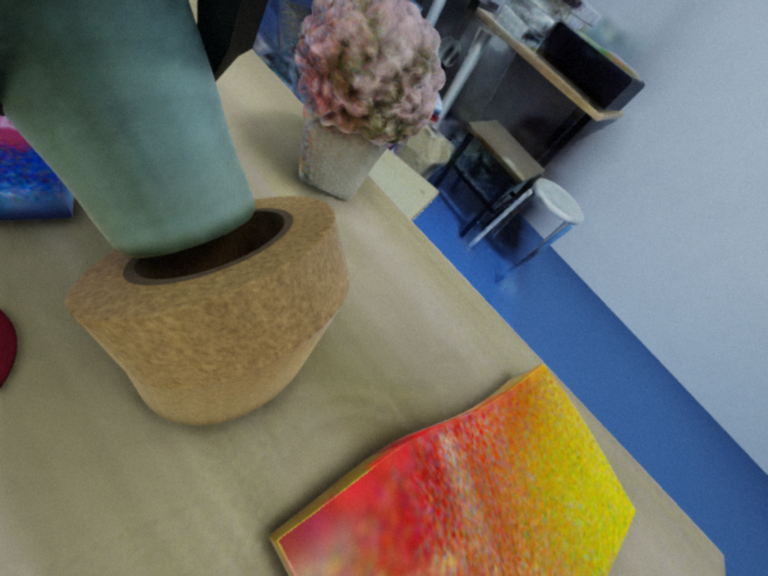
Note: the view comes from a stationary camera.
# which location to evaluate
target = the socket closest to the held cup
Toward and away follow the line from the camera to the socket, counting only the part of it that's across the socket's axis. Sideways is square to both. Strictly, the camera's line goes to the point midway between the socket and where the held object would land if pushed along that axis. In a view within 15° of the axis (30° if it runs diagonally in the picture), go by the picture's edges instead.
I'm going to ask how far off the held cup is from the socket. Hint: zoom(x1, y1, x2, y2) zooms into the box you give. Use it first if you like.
zoom(60, 0, 450, 390)
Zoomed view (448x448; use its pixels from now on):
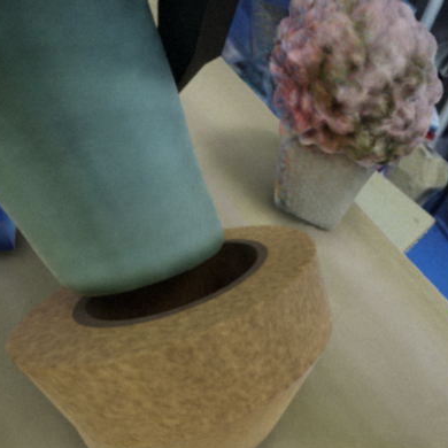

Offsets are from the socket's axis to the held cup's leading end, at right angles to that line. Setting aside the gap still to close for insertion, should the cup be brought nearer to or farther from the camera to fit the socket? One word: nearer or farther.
nearer

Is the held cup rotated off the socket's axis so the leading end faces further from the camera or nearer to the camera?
Nearer

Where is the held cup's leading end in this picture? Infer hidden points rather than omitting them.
(155, 264)

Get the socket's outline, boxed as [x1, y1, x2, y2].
[85, 242, 257, 320]

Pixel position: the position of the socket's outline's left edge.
(85, 308)

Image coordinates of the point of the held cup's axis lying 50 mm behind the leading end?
(88, 141)

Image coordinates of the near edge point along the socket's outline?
(193, 302)

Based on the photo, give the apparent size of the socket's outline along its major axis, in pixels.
181 px

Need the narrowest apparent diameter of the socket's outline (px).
53 px

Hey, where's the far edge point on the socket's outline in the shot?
(165, 255)

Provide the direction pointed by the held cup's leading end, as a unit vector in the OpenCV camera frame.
[0.18, 0.83, 0.52]

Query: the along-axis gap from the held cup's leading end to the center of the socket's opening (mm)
2.7 mm

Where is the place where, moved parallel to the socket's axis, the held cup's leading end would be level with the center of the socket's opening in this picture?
(158, 270)
